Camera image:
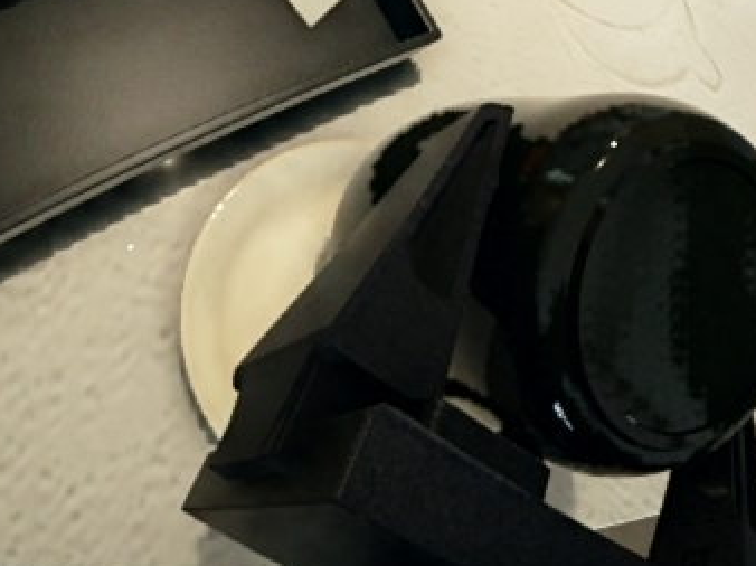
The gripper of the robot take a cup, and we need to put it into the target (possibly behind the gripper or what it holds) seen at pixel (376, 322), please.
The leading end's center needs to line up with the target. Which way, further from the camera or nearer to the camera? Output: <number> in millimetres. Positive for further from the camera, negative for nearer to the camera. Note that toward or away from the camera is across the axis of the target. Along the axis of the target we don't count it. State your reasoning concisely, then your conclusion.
Leading end at (475, 256), target at (376, 322)
Gap along the axis ≈ 17.9 mm
Pushed straight in, it lands at (448, 268)
Its miss has a component of 87.4 px further from the camera
Scale that way ≈ 2.96 px/mm
Offset = 87.4 / 2.96 = 29.5 mm
=> -29.5

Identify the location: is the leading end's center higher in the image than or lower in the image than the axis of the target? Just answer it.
higher

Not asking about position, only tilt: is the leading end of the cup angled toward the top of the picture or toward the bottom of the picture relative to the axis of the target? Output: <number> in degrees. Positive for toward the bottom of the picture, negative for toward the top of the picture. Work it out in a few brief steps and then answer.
Leading end at (475, 256)
50 mm back along its center line: (571, 275)
If it were straight, that would be at (575, 209)
The difference has a component of 58.6 px toward the bottom of the picture
At about 4.32 px/mm, that's 58.6 / 4.32 = 13.6 mm
Its back end leans asin(13.6 / 50) = 16° that way, so its leading end points toward the top of the picture
=> -16

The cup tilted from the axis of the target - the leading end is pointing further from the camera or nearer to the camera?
further

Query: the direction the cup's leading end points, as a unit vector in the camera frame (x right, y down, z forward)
[-0.50, 0.00, 0.87]

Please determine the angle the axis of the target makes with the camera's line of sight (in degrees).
21

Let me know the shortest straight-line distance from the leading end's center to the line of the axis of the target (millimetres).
30.2
